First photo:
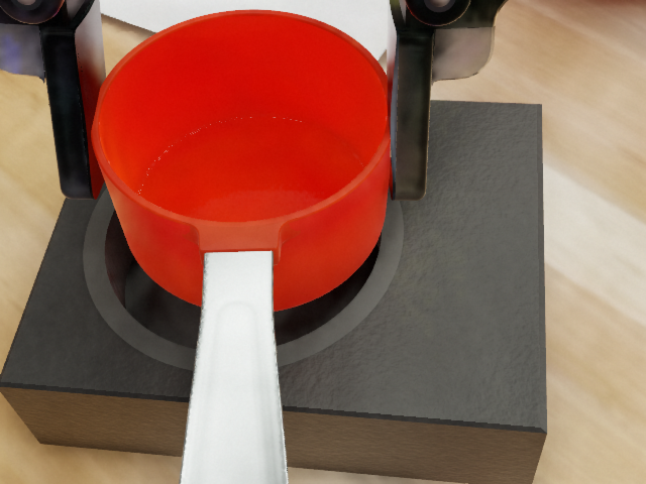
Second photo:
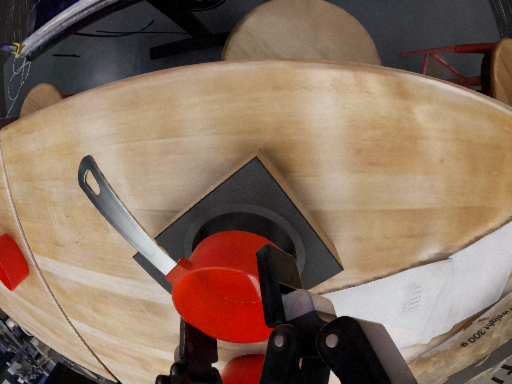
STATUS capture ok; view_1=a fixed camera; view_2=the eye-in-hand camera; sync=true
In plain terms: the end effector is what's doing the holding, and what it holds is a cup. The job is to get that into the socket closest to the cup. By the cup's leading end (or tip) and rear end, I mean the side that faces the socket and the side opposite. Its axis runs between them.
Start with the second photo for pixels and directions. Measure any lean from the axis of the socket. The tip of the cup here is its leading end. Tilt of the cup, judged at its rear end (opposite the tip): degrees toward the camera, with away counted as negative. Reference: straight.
-3°
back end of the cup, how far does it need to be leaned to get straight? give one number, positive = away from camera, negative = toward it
-3°
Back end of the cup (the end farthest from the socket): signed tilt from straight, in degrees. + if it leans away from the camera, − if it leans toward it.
3°
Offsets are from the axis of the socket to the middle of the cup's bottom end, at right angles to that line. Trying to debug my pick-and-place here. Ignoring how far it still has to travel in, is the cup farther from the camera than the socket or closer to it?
Farther
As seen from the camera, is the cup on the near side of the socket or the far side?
far
